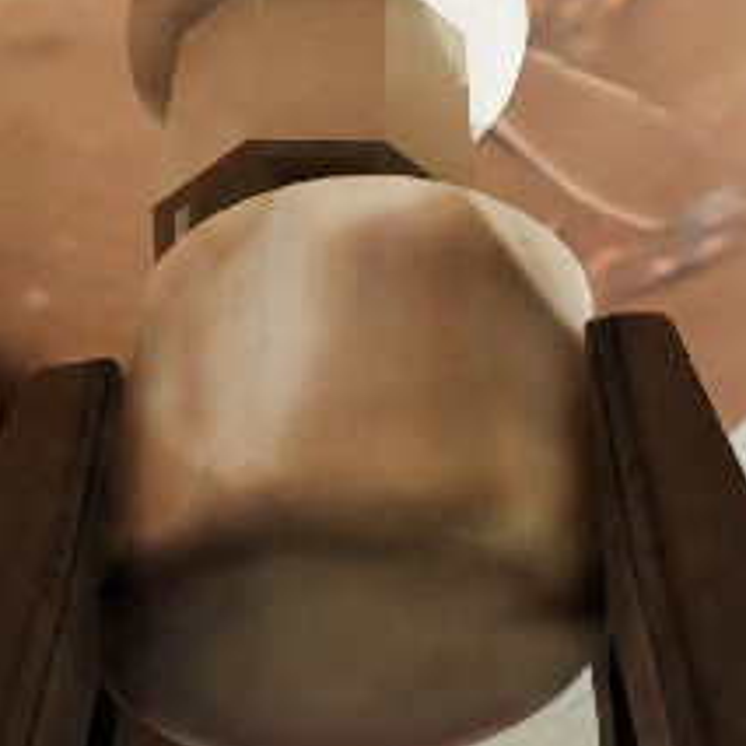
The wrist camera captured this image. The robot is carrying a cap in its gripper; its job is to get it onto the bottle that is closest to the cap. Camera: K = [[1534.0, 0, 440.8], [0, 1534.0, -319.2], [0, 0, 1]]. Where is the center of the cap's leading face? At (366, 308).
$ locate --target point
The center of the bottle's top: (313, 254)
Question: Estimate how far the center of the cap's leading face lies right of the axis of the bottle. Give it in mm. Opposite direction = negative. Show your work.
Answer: Leading end at (366, 308), bottle at (313, 254)
Gap along the axis ≈ 6.3 mm
Pushed straight on, it lands at (367, 227)
Its miss has a component of 53.0 px right
Scale that way ≈ 15.25 px/mm
Offset = 53.0 / 15.25 = 3.5 mm
So: 3.5
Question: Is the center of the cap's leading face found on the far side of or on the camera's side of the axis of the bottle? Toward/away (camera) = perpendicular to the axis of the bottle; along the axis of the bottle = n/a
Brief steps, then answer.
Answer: Leading end at (366, 308), bottle at (313, 254)
Gap along the axis ≈ 6.3 mm
Pushed straight on, it lands at (367, 227)
Its miss has a component of 28.1 px towards the camera
Scale that way ≈ 10.57 px/mm
Offset = 28.1 / 10.57 = 2.7 mm
So: camera's side
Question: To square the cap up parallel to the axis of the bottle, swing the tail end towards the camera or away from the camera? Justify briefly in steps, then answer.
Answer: Leading end at (366, 308)
20 mm back along its center line: (353, 659)
If it were straight, that would be at (362, 643)
The difference has a component of 17.3 px away from the camera
At about 11.14 px/mm, that's 17.3 / 11.14 = 1.6 mm
Its tail end leans asin(1.6 / 20) = 5° that way, so its leading end points towards the camera
So: towards
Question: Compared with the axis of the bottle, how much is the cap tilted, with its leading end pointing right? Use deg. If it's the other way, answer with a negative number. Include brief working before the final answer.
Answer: Leading end at (366, 308)
20 mm back along its center line: (353, 659)
If it were straight, that would be at (362, 643)
The difference has a component of 7.9 px left
At about 19.76 px/mm, that's 7.9 / 19.76 = 0.4 mm
Its tail end leans asin(0.4 / 20) = 1° that way, so its leading end points right
So: 1
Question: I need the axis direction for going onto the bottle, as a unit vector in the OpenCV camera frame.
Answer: [-0.03, -0.49, 0.87]
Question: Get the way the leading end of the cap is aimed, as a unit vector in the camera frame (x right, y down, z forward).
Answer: [-0.01, -0.55, 0.83]
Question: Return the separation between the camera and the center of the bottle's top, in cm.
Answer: 10.8 cm
